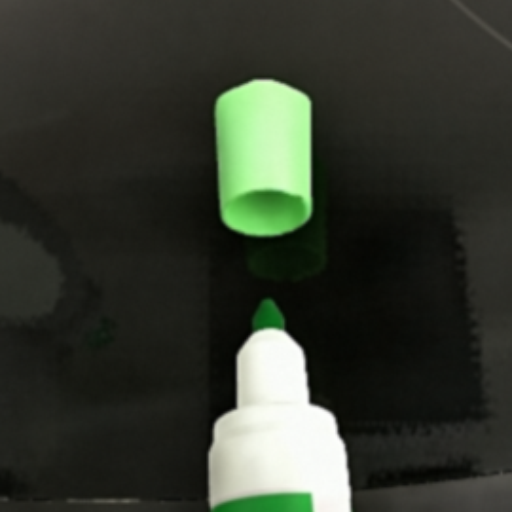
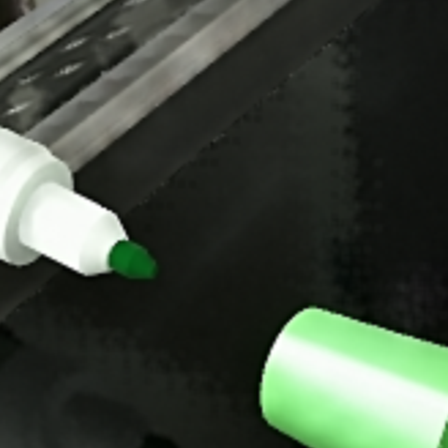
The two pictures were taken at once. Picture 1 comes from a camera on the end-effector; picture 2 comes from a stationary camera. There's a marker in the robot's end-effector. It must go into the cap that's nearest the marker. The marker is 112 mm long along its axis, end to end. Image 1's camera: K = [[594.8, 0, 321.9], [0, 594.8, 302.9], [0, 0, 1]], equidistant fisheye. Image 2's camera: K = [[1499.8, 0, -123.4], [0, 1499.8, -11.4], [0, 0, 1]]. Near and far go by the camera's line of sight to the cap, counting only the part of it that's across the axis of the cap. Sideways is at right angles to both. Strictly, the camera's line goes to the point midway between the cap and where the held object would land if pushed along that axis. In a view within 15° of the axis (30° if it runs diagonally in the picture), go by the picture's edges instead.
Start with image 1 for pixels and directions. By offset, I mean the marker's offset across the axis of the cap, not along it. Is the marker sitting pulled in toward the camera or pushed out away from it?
Pulled in toward the camera, 7.5 mm.
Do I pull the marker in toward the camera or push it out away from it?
Push it out away from the camera, 7.5 mm.
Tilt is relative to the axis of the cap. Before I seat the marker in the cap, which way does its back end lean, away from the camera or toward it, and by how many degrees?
Toward the camera, by 9 degrees.
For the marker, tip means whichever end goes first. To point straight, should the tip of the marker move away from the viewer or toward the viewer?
toward
